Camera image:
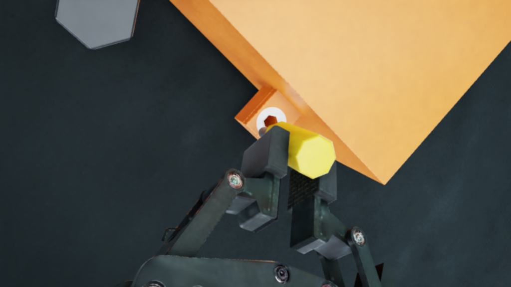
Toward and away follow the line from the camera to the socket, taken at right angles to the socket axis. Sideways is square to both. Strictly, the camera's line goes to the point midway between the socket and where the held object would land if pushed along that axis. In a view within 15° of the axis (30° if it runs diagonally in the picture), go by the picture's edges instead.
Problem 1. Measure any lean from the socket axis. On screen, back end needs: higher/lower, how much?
Lower, 2°
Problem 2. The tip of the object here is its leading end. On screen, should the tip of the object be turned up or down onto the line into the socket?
up
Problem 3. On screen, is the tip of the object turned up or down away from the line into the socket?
down
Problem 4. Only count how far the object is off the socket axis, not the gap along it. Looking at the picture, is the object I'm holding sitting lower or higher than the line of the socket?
lower
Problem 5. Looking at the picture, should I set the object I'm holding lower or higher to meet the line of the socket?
higher
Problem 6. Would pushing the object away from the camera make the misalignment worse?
No
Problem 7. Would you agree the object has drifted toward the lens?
Yes
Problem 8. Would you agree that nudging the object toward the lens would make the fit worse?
Yes
